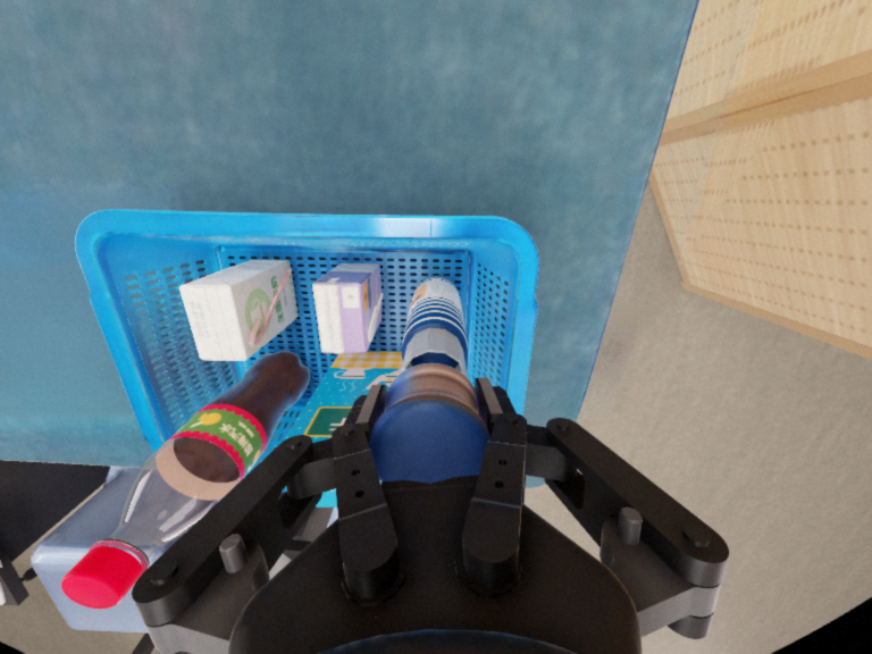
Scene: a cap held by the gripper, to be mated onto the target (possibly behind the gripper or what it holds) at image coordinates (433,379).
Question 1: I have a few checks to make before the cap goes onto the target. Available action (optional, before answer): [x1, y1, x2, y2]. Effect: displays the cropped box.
[300, 280, 510, 490]
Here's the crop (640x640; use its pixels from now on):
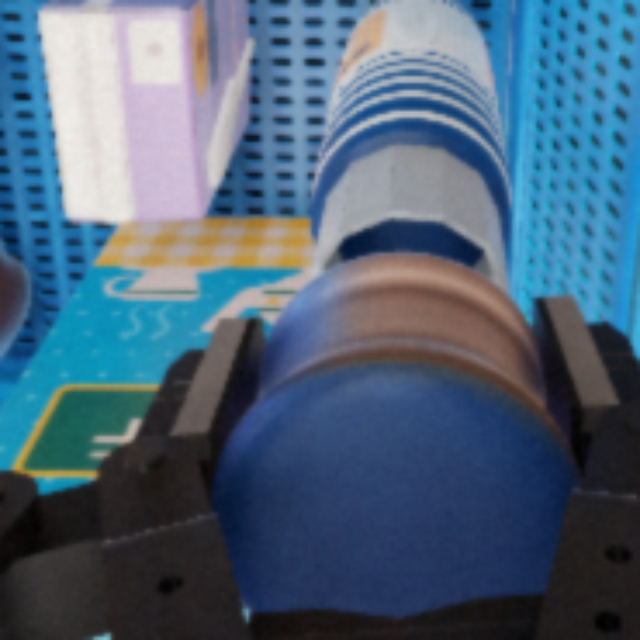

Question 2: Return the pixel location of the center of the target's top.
[408, 302]

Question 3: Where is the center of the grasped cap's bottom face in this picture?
[402, 382]

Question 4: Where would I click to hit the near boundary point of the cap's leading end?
[406, 251]

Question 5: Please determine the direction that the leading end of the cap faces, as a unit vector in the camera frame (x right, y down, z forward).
[0.01, -0.29, 0.96]

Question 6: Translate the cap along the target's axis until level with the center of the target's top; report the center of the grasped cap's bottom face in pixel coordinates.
[406, 281]

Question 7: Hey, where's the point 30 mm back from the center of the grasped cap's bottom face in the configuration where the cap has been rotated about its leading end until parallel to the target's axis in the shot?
[397, 511]

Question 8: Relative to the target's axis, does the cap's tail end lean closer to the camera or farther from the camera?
Closer

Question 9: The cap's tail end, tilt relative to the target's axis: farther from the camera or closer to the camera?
Closer

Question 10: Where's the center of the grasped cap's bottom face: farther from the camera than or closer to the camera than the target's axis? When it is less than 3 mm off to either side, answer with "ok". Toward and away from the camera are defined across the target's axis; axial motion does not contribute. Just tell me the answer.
Closer

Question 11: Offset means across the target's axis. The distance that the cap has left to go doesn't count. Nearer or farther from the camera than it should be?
nearer
